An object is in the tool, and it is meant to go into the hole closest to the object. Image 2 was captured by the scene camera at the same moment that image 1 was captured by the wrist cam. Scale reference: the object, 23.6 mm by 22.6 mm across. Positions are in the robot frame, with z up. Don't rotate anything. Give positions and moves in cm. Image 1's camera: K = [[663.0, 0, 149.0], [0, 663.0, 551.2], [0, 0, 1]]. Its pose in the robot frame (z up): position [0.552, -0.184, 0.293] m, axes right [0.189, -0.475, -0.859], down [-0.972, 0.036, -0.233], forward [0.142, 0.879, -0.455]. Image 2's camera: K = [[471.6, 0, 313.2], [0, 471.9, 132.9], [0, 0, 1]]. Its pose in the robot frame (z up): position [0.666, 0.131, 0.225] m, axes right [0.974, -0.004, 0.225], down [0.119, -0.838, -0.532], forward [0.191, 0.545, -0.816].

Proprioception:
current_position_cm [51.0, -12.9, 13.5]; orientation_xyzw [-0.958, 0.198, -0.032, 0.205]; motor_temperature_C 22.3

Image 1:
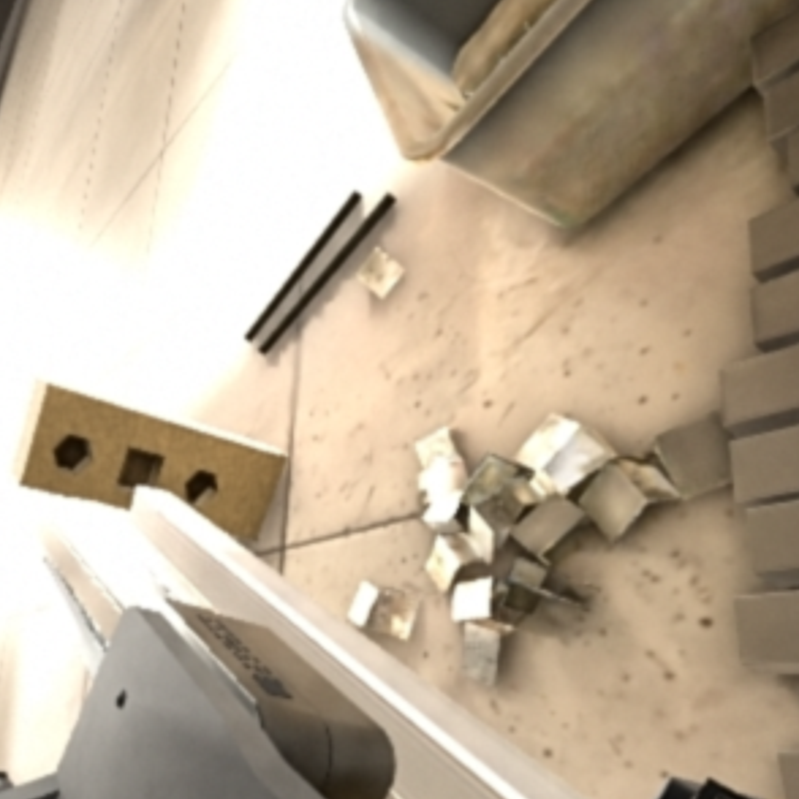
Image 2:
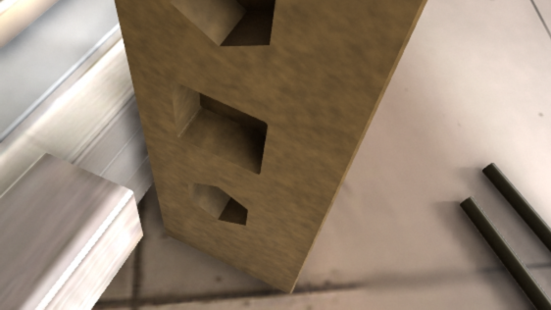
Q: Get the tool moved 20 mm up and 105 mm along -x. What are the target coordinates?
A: [40.5, -12.9, 15.5]
